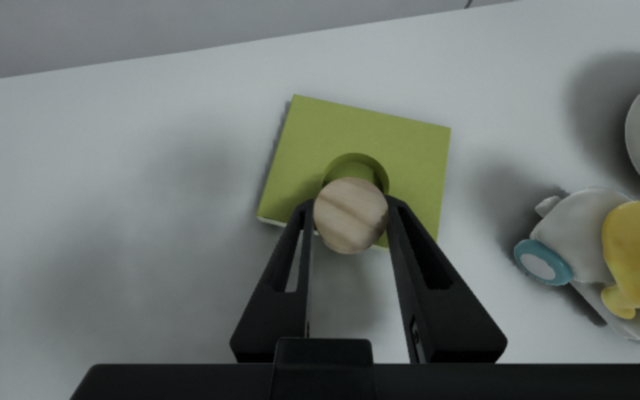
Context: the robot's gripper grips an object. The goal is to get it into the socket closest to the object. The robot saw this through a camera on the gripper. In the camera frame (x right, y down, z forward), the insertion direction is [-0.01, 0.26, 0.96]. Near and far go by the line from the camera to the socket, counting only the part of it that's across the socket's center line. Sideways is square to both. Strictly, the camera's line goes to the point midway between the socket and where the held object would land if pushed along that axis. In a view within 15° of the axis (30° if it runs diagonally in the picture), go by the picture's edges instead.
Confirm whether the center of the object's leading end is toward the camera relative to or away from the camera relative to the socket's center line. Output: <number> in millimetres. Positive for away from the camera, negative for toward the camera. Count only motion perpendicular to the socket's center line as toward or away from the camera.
-22
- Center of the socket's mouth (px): [355, 183]
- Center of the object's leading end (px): [348, 221]
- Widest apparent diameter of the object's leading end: 64 px
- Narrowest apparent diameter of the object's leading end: 62 px
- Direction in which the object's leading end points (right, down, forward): [0.05, 0.27, 0.96]
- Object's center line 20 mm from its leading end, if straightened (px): [353, 213]
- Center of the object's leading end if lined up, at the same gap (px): [357, 179]
